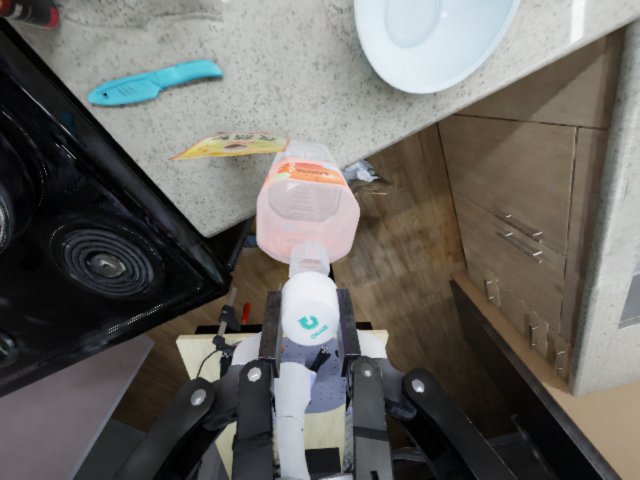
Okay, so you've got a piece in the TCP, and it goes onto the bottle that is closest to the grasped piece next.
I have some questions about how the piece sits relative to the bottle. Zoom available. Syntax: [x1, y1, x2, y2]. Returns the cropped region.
[240, 220, 360, 340]
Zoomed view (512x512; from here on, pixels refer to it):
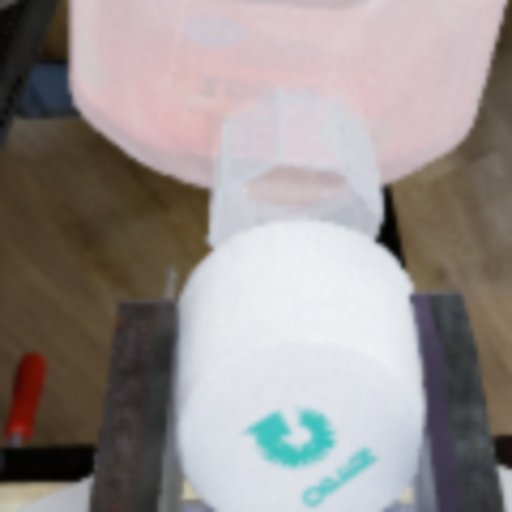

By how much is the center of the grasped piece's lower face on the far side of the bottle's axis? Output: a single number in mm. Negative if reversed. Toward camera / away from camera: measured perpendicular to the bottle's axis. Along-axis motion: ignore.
0.0

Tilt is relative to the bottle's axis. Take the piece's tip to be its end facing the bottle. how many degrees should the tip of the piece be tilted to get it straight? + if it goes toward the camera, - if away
+9°

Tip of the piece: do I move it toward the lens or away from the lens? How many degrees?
Toward the lens, 9°

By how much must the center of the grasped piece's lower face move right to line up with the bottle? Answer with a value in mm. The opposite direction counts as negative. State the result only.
0.3

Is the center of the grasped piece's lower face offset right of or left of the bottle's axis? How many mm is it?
Left, 0.3 mm

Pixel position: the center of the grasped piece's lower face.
(297, 323)

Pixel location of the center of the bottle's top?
(296, 227)

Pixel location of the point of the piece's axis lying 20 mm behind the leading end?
(301, 424)

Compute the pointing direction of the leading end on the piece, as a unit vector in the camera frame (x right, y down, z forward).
[-0.06, -0.38, 0.92]

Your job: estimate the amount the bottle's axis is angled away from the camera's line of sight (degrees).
39 degrees

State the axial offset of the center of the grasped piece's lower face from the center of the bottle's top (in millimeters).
20.4 mm

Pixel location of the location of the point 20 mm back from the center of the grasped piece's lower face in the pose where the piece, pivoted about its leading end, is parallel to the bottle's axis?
(302, 443)

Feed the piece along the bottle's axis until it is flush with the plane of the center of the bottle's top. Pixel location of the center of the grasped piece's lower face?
(294, 227)

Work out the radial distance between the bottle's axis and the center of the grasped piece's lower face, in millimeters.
0.3 mm
